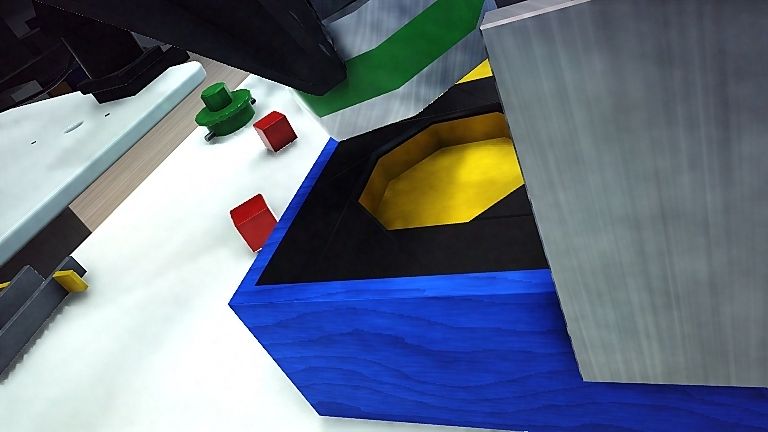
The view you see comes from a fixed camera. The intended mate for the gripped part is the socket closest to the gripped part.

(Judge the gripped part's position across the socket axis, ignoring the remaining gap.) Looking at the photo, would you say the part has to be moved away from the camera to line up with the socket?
Yes

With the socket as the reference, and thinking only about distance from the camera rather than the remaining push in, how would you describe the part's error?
Closer to the camera than the target
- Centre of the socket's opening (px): (445, 159)
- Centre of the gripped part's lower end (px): (402, 71)
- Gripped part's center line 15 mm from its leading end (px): (365, 7)
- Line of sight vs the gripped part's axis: 70°

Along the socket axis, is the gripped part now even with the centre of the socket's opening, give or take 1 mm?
No
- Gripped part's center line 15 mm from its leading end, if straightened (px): (374, 2)
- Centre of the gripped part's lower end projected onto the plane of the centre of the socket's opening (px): (439, 165)
